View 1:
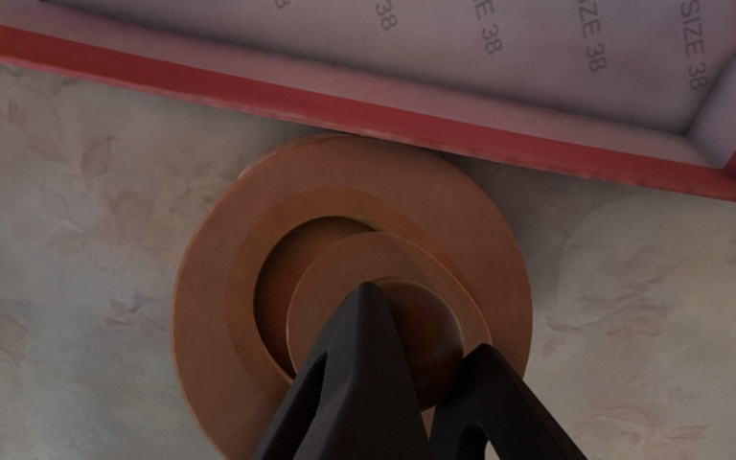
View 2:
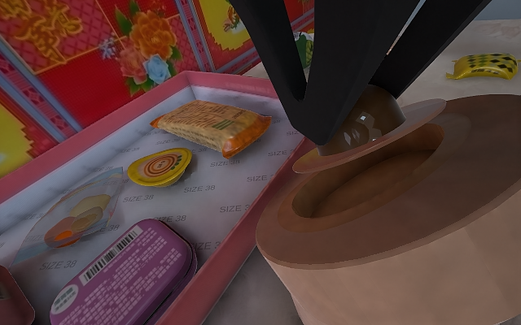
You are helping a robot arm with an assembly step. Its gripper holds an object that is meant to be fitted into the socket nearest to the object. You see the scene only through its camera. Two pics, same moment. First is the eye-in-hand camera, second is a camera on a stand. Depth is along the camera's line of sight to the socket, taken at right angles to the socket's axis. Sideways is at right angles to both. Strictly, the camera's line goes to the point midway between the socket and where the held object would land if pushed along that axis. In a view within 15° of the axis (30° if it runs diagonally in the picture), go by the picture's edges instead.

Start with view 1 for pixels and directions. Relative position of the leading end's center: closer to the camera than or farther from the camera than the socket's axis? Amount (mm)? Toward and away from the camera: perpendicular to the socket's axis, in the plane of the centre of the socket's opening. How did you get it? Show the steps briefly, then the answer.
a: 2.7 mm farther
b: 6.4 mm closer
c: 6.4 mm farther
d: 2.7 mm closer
View 1: leading end at (397, 339), socket at (366, 317)
View 2: leading end at (361, 137), socket at (357, 167)
Let g be the gap along the axis, d the offset away from view 1's camera, and s the offset downward in view 1
s ≈ 1.2 mm
In view 1 it looks 8.0 mm out along the axis: 0.24 g + 0.97 d - 0.02 s = 8.0
In view 2 it looks 8.1 mm out along the axis: 0.93 g + 0.21 d - 0.29 s = 8.1
Solving: g = 7.6 mm, d = 6.4 mm
Answer: c
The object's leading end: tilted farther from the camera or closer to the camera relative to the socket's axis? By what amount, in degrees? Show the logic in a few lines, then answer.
If it were straight, the object would be seen about 18° from end-on
It's seen about 25° from end-on
Its rear end leans 25 - 18 = 7° farther from the camera, so its leading end points closer to the camera
Answer: 7° closer
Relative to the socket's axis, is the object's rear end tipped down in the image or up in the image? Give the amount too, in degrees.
1° down
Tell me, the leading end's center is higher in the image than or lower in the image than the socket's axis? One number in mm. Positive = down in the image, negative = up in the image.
+1.2
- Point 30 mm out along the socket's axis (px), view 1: (404, 335)
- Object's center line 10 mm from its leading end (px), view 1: (416, 350)
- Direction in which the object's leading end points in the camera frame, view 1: [-0.31, -0.01, 0.95]
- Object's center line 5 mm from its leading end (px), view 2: (354, 124)
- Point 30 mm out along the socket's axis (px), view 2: (309, 90)
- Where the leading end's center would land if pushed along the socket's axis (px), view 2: (372, 156)
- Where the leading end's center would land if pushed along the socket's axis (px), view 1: (388, 334)
